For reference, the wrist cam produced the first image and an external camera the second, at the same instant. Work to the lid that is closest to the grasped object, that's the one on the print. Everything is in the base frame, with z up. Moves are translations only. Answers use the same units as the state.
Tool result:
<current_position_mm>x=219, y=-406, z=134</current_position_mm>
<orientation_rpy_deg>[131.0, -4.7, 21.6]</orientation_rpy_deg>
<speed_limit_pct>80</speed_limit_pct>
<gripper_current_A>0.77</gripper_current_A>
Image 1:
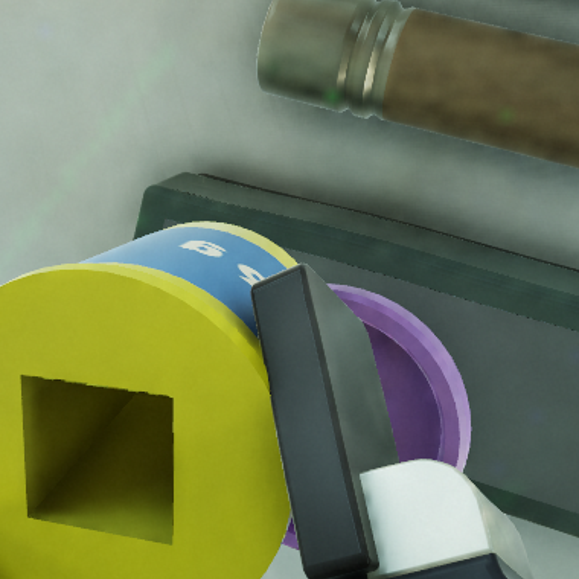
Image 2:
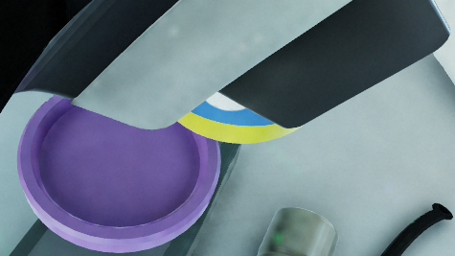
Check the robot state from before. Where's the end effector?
x=219, y=-406, z=134
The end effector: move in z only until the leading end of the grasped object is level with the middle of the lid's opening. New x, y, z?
x=219, y=-406, z=111
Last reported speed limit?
80%
